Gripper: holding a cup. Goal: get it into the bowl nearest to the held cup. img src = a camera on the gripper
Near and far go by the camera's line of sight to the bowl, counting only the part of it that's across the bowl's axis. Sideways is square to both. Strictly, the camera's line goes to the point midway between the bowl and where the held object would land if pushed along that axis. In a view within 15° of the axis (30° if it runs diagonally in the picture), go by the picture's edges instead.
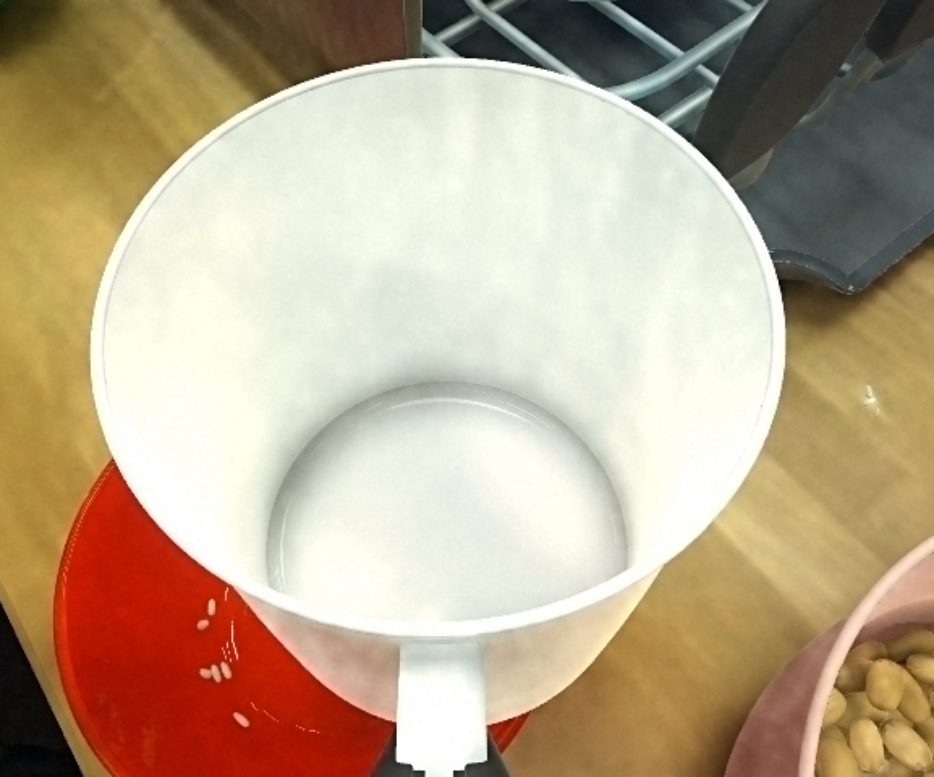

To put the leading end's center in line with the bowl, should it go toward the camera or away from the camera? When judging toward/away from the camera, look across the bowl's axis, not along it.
away
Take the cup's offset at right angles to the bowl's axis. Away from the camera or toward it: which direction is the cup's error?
Toward the camera.
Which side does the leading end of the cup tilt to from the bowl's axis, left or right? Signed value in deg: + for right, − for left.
-1.0
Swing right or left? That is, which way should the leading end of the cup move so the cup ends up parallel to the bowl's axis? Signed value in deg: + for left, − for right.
-1.0
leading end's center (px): x=445, y=541
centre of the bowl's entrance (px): x=307, y=571
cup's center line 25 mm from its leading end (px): x=442, y=490
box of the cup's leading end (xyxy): [272, 390, 621, 725]
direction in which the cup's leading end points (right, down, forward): [0.05, 0.49, 0.87]
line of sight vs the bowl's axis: 20.3°
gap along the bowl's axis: 27.4 mm
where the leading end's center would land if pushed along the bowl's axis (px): x=449, y=583
